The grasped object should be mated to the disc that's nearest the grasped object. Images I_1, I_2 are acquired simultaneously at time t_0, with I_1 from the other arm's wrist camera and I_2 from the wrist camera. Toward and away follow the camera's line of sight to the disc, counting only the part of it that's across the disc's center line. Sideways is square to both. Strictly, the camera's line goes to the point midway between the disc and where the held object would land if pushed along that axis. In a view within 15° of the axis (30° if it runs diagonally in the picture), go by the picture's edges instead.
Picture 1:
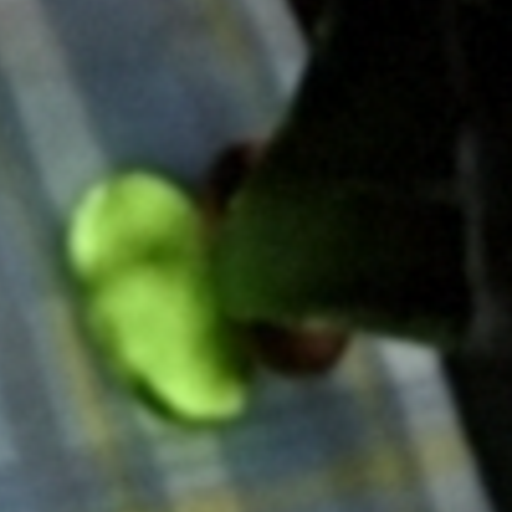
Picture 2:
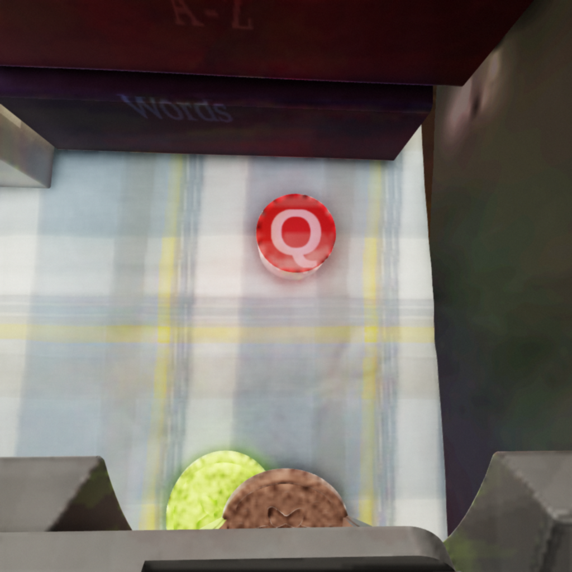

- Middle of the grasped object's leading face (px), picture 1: [270, 260]
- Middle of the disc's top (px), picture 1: [175, 293]
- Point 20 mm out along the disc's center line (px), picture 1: [246, 253]
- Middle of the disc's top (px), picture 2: [220, 516]
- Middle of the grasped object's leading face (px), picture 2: [284, 521]
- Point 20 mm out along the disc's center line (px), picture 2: [212, 547]
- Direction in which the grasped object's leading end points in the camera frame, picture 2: [-0.04, -0.11, 0.99]
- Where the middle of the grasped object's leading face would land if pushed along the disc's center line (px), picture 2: [284, 512]
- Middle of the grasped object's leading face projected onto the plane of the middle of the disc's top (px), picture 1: [247, 273]

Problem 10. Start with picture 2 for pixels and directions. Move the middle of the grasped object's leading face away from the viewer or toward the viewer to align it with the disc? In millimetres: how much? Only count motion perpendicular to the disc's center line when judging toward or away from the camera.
4 mm away

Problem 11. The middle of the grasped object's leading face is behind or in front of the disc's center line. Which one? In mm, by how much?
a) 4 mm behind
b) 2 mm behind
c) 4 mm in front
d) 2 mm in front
c

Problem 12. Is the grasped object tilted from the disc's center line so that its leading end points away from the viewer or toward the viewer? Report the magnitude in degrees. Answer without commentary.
12° toward

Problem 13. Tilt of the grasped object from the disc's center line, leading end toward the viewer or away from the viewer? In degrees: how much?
12° toward

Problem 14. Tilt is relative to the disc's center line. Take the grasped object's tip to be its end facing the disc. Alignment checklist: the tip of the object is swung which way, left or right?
left

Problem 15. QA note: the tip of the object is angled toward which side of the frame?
Left
